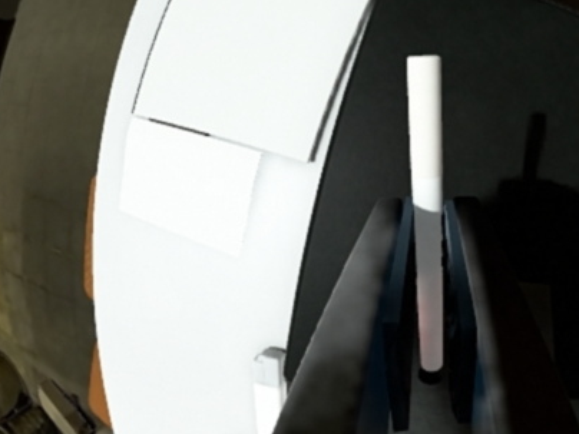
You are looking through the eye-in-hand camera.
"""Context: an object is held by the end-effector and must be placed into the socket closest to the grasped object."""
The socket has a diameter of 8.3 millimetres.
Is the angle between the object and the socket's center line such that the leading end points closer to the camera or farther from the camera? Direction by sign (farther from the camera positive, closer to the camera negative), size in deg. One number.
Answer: -4
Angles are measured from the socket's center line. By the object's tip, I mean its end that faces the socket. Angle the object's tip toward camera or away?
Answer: away
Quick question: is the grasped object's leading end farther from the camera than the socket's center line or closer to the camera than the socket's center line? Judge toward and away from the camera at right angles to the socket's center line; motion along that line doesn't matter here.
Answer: farther
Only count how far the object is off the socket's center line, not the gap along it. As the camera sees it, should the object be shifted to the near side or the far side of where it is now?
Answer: the near side
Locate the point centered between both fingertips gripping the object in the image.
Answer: (428, 234)
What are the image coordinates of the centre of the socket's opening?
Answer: (431, 374)
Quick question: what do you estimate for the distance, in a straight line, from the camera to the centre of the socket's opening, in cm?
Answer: 12.3 cm
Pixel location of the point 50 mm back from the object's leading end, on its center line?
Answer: (427, 221)
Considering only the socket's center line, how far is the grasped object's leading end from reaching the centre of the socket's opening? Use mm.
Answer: 2.3 mm
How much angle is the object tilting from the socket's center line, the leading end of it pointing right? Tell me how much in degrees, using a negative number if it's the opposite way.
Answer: 0
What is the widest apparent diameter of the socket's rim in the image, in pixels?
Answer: 27 px
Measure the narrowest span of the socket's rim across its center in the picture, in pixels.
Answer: 21 px
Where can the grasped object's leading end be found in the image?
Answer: (431, 364)
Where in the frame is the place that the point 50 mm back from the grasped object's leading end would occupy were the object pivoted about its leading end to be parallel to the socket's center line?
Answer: (429, 227)
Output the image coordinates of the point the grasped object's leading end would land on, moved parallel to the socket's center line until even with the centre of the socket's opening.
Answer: (432, 368)
